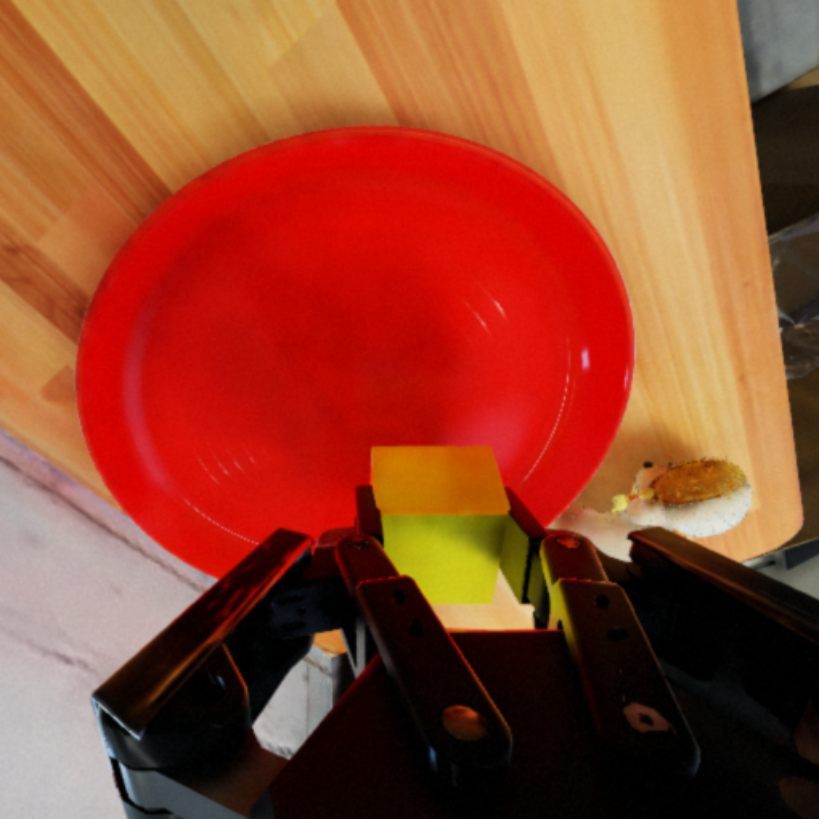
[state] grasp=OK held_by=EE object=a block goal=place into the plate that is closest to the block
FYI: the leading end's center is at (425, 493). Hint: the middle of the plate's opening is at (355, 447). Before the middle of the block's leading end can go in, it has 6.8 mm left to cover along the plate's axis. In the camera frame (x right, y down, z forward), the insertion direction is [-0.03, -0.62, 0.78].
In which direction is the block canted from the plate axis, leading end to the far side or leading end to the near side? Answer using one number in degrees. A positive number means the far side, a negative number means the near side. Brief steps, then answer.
If it were straight, the block would be seen about 45° from end-on
It's seen about 37° from end-on
Its tail end leans 45 - 37 = 8° to the near side, so its leading end points to the far side
Answer: +8
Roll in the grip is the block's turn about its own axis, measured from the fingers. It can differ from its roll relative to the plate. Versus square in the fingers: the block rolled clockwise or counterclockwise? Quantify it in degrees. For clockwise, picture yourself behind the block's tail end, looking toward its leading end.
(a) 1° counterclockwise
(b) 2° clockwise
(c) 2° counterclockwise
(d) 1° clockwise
b
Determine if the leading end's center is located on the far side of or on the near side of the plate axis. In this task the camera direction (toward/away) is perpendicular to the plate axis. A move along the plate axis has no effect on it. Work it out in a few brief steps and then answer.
Leading end at (425, 493), plate at (355, 447)
Gap along the axis ≈ 6.8 mm
Pushed straight in, it lands at (422, 480)
Its miss has a component of 46.7 px to the far side
Scale that way ≈ 2.12 px/mm
Offset = 46.7 / 2.12 = 22.0 mm
Answer: far side
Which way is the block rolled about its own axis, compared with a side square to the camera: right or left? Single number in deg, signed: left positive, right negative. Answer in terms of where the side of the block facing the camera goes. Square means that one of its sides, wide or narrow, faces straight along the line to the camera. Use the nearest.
-19
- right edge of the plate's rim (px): (626, 385)
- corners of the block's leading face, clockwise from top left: (371, 446), (491, 444), (474, 535), (368, 535)
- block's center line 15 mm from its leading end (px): (433, 519)
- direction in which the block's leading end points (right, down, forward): [0.02, -0.51, 0.86]
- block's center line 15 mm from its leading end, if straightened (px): (435, 523)
